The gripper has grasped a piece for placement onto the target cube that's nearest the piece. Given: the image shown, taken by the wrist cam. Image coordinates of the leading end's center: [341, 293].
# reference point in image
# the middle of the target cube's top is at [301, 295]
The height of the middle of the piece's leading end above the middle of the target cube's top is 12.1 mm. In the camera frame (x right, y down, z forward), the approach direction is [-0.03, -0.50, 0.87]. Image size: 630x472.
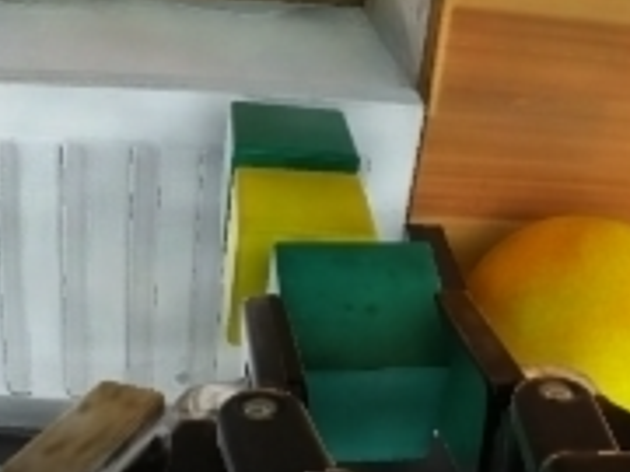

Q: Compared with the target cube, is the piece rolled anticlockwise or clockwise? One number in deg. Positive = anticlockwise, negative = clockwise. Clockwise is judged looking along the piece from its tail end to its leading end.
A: +2

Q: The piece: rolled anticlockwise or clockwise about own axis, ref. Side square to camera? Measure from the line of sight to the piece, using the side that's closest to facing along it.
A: clockwise

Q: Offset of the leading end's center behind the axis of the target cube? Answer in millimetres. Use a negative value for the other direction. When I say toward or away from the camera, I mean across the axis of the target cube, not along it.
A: -7.2

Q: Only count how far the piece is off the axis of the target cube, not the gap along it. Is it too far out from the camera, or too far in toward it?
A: Too far in toward the camera, 7.2 mm.

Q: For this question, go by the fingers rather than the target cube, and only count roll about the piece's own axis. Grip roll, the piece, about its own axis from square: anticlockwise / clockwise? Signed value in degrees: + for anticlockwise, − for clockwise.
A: -2

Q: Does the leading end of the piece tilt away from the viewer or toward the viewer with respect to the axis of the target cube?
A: toward
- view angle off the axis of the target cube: 35°
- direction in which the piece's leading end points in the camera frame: [-0.05, -0.69, 0.72]
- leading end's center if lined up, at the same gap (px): [307, 330]
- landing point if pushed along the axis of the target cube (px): [334, 259]
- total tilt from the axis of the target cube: 14°
